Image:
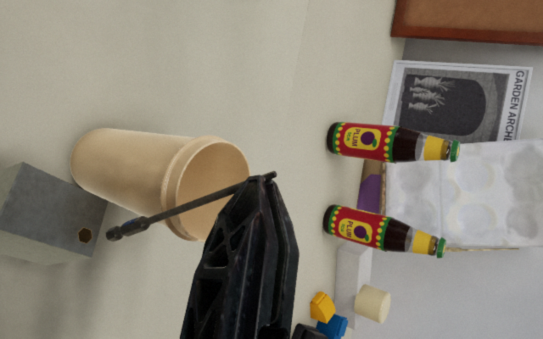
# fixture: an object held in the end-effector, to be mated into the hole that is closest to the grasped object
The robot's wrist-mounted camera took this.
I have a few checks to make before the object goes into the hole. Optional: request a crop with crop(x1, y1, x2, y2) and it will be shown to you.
crop(60, 180, 190, 310)
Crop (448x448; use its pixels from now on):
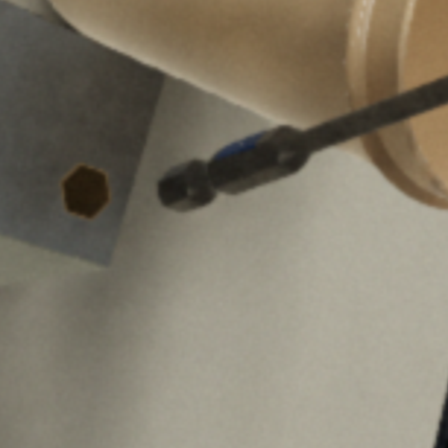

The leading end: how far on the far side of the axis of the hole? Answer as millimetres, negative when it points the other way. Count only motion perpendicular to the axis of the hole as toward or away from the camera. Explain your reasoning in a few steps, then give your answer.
Leading end at [174, 191], hole at [86, 191]
Gap along the axis ≈ 13.6 mm
Pushed straight in, it lands at [112, 203]
Its miss has a component of 24.6 px to the far side
Scale that way ≈ 6.1 px/mm
Offset = 24.6 / 6.1 = 4.0 mm
=> 4.0

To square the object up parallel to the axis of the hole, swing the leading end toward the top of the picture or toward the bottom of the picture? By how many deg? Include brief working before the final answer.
Leading end at [174, 191]
50 mm back along its center line: [420, 99]
If it were straight, that would be at [436, 140]
The difference has a component of 42.8 px toward the top of the picture
At about 7.64 px/mm, that's 42.8 / 7.64 = 5.6 mm
Its back end leans asin(5.6 / 50) = 6° that way, so its leading end points toward the bottom of the picture
=> 6 degrees up
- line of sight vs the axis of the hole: 36 degrees
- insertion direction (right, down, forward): [-0.88, 0.22, 0.42]
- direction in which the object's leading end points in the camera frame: [-0.84, 0.32, 0.43]
